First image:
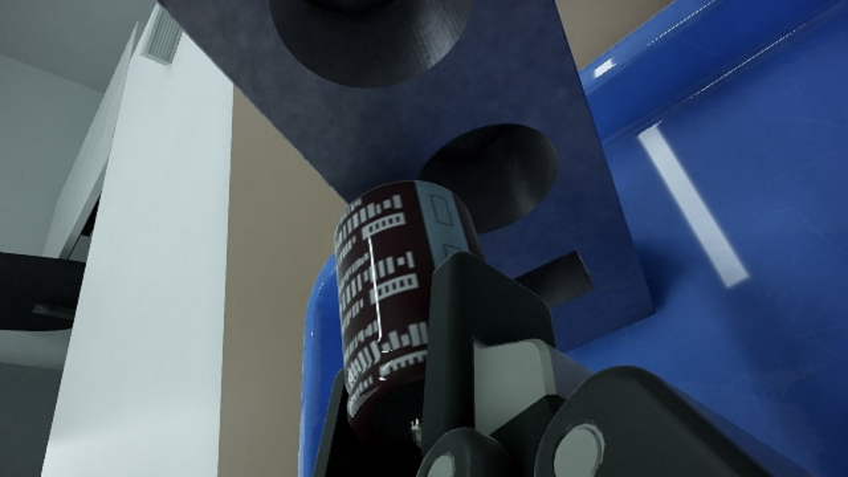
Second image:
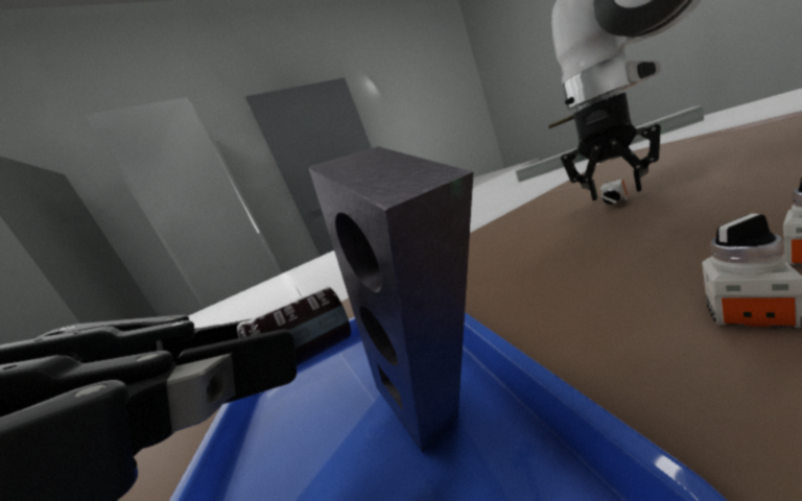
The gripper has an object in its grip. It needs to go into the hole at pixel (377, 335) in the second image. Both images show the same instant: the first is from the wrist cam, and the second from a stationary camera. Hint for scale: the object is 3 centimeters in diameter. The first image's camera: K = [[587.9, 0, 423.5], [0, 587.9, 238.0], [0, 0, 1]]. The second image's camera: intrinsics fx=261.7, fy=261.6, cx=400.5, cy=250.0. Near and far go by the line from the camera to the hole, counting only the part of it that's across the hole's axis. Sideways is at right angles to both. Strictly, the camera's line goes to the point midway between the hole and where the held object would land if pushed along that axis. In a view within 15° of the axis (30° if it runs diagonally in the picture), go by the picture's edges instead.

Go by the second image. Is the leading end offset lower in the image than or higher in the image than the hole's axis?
higher
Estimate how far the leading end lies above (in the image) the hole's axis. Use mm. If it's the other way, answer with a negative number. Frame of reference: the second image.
21.2
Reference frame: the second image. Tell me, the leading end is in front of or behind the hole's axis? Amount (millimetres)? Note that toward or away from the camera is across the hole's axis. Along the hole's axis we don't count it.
behind, 5.8 mm
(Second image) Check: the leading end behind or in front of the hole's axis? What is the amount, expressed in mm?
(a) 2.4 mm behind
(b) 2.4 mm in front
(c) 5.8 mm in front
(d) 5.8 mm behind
d
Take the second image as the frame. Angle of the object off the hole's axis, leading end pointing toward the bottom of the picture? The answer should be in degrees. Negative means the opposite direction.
4.2
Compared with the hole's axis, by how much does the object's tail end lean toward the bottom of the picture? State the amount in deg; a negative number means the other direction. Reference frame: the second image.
-4.2
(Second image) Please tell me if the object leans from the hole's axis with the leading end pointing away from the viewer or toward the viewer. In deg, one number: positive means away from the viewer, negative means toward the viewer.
3.0
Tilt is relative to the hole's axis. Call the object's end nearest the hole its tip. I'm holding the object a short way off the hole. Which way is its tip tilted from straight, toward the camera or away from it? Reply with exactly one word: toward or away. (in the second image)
away
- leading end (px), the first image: (403, 231)
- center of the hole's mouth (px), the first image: (487, 184)
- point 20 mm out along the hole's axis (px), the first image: (514, 248)
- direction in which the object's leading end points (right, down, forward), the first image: [-0.16, -0.70, 0.70]
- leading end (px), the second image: (339, 311)
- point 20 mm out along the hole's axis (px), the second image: (342, 358)
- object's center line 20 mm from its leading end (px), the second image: (301, 329)
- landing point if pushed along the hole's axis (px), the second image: (354, 302)
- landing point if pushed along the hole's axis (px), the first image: (394, 200)
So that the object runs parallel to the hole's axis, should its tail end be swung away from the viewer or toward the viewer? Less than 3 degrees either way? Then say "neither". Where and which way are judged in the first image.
away
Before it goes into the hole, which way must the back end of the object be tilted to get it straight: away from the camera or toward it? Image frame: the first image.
The back end must be tilted 4.7° away from the camera.
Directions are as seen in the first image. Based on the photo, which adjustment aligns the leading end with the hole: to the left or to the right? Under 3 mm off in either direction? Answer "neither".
right
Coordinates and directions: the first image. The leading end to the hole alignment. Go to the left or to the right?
right
